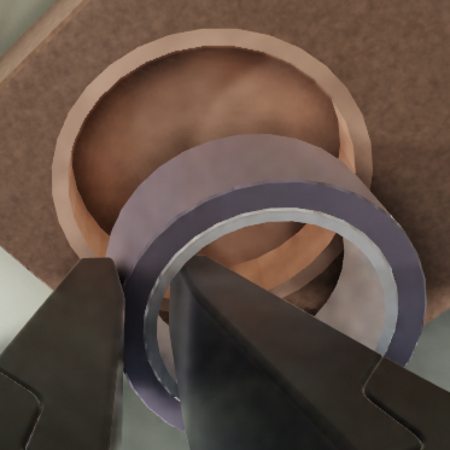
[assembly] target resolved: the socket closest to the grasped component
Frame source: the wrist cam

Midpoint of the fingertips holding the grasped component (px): (132, 297)
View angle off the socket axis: 26.1°
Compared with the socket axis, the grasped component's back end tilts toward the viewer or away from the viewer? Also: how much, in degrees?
1.1° toward
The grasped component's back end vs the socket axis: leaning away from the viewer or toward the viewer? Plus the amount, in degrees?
1.1° toward
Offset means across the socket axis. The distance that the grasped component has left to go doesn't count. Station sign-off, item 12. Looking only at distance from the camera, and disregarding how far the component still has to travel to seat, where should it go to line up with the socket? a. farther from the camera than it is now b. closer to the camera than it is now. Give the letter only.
b
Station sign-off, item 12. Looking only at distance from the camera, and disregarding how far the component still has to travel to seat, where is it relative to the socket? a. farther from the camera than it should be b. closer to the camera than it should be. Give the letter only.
a
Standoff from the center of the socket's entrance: 3.6 mm
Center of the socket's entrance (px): (209, 183)
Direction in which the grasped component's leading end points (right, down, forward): [-0.03, -0.41, 0.91]
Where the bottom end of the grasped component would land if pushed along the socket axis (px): (239, 249)
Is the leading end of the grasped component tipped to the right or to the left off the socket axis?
Left
